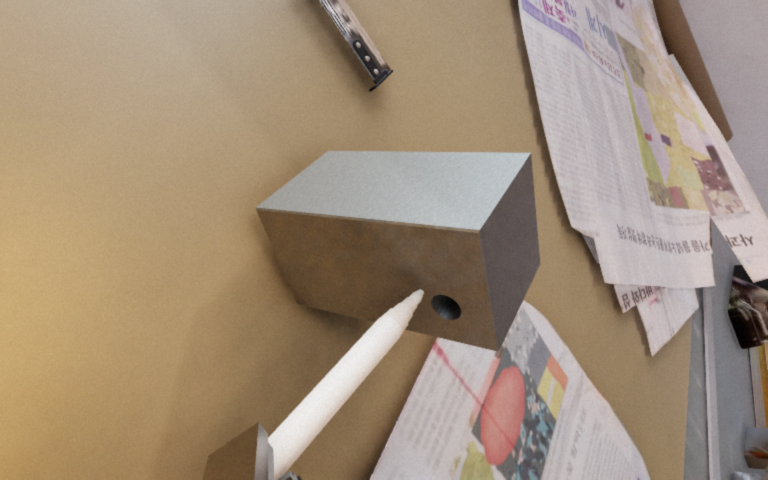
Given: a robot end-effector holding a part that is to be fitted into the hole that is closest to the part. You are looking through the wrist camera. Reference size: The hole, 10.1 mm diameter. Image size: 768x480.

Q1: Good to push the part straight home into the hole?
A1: Not yet. Swing the part's rear end 5° right, pivoting on its leading end. Shift the part 9 mm right and 3 mm away from the camera. Then push it straight in.

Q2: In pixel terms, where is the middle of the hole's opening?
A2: [445, 307]

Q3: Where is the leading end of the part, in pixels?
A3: [422, 290]

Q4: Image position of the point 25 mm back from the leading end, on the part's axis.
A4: [374, 344]

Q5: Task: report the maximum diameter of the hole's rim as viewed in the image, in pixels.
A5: 33 px

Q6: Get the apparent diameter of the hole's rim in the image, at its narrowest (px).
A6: 21 px

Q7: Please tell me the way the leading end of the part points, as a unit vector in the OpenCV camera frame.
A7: [0.57, -0.52, 0.63]

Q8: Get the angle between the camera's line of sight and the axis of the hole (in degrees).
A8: 51°

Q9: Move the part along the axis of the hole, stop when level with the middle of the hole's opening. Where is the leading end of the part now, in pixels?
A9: [425, 286]
